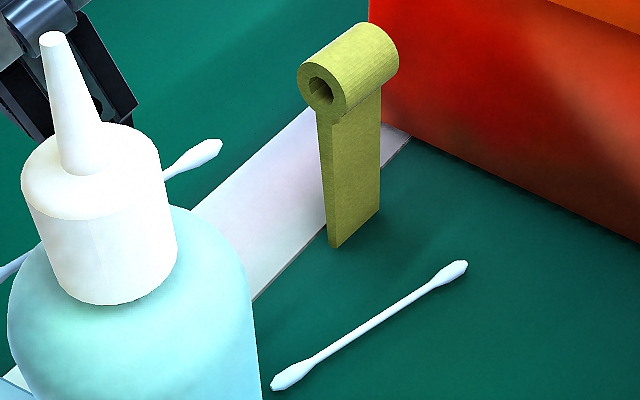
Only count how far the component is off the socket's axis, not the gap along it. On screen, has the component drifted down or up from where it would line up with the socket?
Up

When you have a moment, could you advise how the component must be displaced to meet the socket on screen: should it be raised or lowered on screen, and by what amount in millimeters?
Lowered, 5.3 mm

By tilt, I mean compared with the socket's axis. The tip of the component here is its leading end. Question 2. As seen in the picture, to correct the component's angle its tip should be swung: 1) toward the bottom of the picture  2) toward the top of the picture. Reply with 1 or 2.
2

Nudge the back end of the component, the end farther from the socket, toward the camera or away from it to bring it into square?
Toward the camera

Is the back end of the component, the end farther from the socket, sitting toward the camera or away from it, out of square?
Away from it

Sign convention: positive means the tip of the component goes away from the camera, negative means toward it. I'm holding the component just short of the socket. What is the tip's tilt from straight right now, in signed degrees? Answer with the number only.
-2.8

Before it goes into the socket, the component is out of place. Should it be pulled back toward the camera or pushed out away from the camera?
Pulled back

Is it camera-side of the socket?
No.
